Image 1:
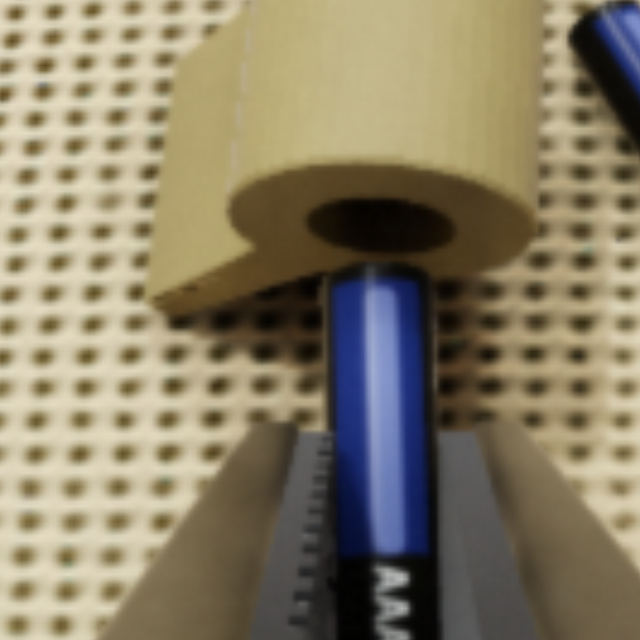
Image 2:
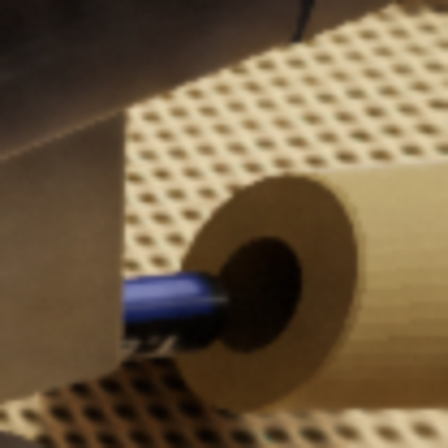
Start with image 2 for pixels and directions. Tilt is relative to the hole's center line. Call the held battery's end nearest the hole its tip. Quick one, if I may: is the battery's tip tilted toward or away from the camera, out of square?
Away

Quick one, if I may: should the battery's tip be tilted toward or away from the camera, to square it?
Toward

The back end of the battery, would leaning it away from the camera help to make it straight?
Yes

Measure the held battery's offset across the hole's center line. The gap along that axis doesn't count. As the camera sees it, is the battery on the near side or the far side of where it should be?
the far side

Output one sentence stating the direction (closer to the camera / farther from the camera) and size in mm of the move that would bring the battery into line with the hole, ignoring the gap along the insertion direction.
Move it 2 mm closer to the camera.

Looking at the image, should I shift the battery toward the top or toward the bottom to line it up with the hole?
Shift it toward the top of the image.

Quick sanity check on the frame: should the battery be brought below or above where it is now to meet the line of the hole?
Above

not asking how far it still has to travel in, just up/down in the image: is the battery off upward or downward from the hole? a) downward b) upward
a

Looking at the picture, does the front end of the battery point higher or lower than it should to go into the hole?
higher

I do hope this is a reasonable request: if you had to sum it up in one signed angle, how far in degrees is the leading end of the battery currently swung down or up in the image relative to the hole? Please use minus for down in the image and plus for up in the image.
+4°

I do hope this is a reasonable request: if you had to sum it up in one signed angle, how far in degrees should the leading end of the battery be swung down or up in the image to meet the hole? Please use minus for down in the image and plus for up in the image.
-4°
